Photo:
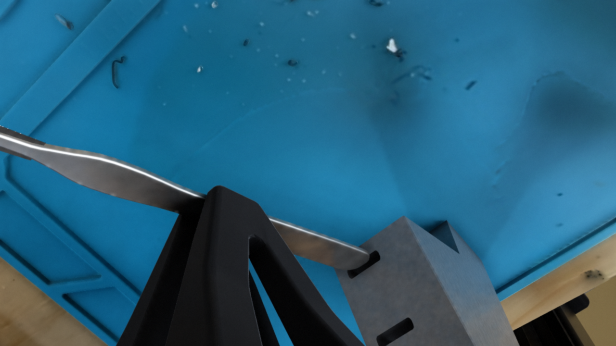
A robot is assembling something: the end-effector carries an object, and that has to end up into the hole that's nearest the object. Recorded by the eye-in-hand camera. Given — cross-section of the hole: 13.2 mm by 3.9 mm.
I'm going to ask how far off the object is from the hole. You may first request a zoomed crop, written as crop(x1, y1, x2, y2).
crop(290, 190, 420, 320)
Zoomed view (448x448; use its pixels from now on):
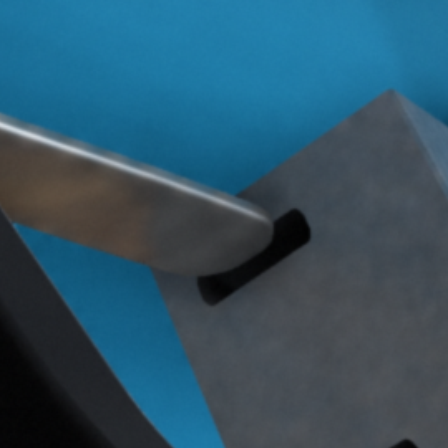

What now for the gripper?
Swing the object's rear end 4° up in the image, pivoting on its leading end. Twist it 3° counterclockwise, as seen from its rear end. Then guide it straight in.

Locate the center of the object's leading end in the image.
(251, 252)

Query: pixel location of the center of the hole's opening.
(252, 257)

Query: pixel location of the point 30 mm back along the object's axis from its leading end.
(59, 186)

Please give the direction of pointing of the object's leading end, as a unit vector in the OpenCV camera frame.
[0.62, 0.31, 0.72]

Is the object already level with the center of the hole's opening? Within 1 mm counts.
Yes

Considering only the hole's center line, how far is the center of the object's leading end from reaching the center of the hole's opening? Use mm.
1 mm

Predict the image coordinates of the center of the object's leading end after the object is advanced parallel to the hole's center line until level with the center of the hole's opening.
(254, 253)

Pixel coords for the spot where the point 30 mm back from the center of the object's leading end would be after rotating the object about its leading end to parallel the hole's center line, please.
(72, 164)

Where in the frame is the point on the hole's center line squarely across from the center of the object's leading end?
(249, 256)
